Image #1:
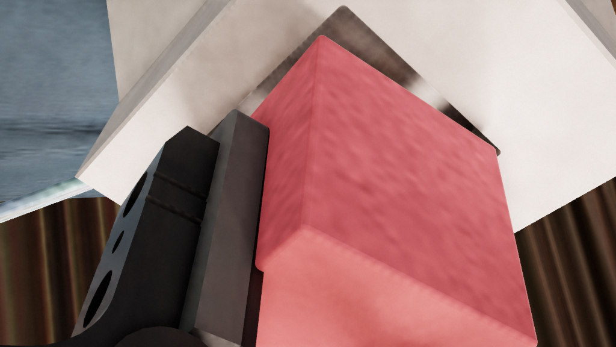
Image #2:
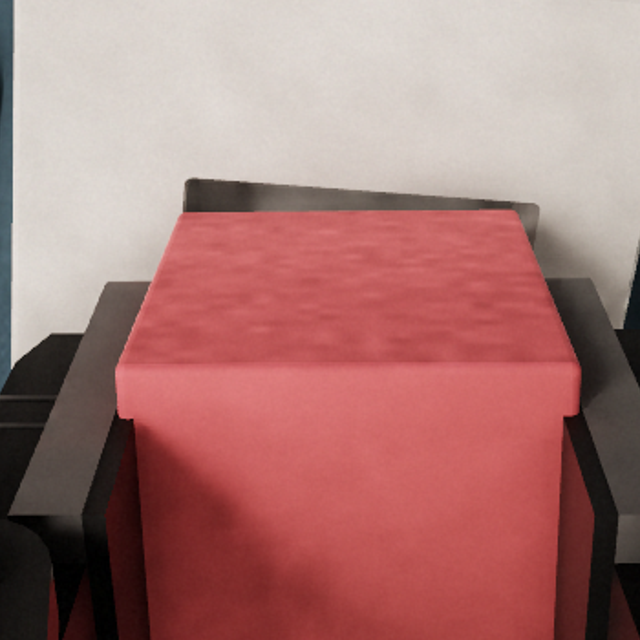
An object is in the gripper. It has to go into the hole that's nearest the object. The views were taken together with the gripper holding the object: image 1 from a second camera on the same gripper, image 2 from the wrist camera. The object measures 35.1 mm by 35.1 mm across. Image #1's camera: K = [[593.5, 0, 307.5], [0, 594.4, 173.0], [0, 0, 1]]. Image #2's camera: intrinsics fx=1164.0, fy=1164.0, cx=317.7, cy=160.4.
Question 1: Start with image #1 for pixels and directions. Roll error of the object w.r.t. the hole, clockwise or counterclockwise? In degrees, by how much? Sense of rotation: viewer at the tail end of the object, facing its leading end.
counterclockwise, 7 degrees
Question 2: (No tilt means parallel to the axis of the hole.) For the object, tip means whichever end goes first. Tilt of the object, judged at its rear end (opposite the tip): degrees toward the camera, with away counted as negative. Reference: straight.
-6°
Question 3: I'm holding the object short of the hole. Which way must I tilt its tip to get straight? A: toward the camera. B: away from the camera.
B
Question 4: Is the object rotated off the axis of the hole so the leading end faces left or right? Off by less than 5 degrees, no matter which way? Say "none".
none
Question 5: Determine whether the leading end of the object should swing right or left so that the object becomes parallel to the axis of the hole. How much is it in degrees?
right, 1 degree
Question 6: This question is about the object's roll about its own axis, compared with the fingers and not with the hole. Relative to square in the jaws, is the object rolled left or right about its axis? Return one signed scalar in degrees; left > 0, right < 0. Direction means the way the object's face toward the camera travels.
0
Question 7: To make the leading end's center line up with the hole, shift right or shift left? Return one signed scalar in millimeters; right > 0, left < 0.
0
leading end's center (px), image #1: [343, 158]
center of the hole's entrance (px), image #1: [344, 150]
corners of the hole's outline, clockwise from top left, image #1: [193, 147], [343, 2], [502, 152], [345, 255]
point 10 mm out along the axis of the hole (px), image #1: [341, 188]
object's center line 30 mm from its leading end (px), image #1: [337, 315]
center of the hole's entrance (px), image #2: [345, 347]
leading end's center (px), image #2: [348, 362]
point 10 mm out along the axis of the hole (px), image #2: [352, 397]
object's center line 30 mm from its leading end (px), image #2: [349, 528]
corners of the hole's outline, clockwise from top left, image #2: [184, 177], [541, 203], [487, 497], [164, 480]
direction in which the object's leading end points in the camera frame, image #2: [0.02, -0.30, 0.96]
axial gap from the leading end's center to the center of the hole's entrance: 3 mm
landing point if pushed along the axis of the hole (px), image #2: [346, 349]
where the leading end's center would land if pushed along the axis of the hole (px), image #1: [344, 148]
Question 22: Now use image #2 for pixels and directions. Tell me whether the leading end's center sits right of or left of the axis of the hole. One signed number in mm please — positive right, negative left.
0
